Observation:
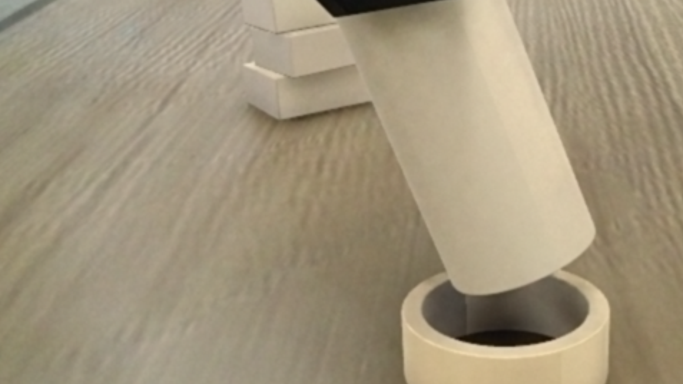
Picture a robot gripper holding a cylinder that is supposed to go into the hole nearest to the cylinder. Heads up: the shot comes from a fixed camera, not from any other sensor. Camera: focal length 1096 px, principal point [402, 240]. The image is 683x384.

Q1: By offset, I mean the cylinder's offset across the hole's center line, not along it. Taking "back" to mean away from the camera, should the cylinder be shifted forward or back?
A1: back
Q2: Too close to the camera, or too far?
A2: Too close.
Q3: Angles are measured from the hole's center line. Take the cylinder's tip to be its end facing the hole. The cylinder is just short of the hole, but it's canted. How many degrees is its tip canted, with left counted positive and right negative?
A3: -21°
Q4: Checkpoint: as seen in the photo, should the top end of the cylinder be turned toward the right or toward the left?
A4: right
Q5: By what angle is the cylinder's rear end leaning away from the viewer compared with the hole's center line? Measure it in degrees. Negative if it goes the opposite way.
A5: +3
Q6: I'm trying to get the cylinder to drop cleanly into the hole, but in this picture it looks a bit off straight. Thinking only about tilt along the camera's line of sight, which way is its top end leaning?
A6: Away from the camera
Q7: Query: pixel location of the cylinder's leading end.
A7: [523, 256]
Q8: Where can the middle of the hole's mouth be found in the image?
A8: [504, 305]
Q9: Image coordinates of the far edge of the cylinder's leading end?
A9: [523, 229]
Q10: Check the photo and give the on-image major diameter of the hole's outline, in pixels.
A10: 167
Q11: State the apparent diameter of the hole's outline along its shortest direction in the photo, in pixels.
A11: 76
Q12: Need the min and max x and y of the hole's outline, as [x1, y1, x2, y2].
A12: [421, 269, 589, 345]
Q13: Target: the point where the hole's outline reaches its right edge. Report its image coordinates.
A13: [589, 305]
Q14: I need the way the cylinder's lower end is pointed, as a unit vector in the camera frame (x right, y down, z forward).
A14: [0.39, 0.87, 0.29]
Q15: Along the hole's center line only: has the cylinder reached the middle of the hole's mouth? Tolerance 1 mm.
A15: No
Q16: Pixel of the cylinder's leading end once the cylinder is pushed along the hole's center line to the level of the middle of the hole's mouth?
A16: [523, 310]
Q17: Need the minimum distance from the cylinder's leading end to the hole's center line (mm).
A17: 4.3
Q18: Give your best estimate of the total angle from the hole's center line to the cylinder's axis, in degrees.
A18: 21
